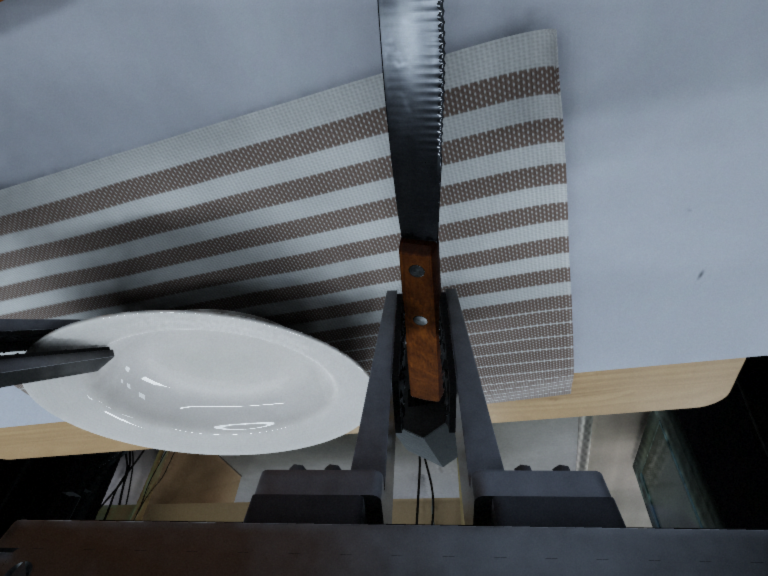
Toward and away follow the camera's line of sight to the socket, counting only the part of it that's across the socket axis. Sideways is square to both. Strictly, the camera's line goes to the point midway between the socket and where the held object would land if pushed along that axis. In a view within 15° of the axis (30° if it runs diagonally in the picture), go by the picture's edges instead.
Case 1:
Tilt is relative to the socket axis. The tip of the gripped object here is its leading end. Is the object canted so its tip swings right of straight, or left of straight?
Left
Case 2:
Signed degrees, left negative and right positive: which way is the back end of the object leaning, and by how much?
+13.9°
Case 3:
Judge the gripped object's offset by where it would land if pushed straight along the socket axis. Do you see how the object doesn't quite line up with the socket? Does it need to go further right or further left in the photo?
It needs to go further left.
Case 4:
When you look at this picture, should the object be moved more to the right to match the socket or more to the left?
left
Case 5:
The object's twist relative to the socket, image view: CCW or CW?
CW
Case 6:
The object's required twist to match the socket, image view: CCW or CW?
CCW
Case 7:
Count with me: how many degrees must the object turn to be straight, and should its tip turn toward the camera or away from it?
7.2 degrees, toward the camera.
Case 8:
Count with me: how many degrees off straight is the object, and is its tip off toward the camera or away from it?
7.2 degrees, away from the camera.
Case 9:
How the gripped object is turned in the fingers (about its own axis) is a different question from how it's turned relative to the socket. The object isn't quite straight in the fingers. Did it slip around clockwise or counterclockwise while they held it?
It slipped around clockwise, 13.2 degrees.
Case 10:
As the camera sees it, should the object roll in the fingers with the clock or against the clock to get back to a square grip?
against the clock
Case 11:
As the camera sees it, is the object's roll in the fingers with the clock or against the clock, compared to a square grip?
with the clock
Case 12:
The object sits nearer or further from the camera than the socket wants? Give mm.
Nearer, 3.4 mm.
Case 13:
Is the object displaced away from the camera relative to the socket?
No
